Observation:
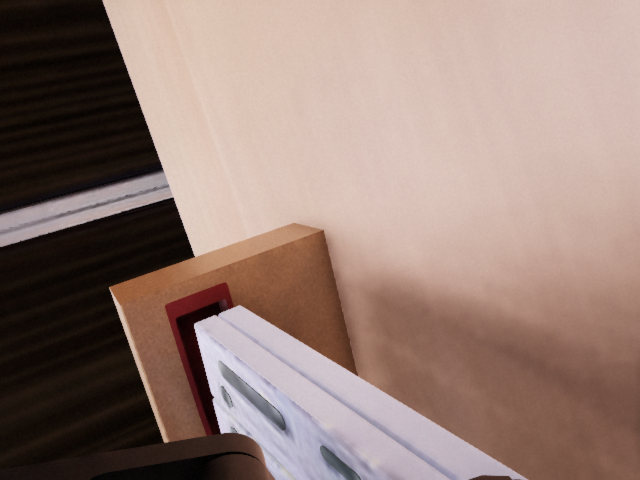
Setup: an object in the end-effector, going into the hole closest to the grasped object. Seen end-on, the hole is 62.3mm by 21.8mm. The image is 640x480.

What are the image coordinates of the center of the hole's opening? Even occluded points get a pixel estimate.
[221, 376]
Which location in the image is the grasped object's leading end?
[232, 382]
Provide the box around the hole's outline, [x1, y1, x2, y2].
[174, 298, 263, 451]
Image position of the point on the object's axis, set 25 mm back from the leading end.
[263, 409]
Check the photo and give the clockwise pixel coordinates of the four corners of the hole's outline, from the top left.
[174, 318], [225, 298], [263, 427], [217, 451]
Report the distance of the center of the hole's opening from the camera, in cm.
23.5 cm
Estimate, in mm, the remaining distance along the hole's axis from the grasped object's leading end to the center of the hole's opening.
14.9 mm
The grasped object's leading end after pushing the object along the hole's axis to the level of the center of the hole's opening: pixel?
[221, 369]
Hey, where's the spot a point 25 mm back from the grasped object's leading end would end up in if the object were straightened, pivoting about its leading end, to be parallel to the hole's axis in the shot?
[256, 407]
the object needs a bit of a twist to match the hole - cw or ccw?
ccw
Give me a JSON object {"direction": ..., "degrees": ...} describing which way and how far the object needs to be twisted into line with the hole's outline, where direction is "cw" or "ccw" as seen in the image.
{"direction": "ccw", "degrees": 2}
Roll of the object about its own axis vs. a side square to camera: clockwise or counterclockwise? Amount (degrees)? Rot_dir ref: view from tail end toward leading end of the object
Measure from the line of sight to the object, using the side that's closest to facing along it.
29° clockwise
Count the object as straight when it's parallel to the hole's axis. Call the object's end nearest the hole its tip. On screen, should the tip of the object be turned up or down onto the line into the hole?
down
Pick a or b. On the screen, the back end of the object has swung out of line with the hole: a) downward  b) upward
a
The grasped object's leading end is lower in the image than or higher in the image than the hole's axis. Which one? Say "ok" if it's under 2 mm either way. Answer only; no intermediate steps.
Higher
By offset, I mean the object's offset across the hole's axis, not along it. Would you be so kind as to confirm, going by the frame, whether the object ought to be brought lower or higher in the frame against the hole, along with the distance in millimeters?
Lower, 3.1 mm
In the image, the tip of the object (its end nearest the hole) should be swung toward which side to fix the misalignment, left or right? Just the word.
right
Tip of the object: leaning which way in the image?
Left
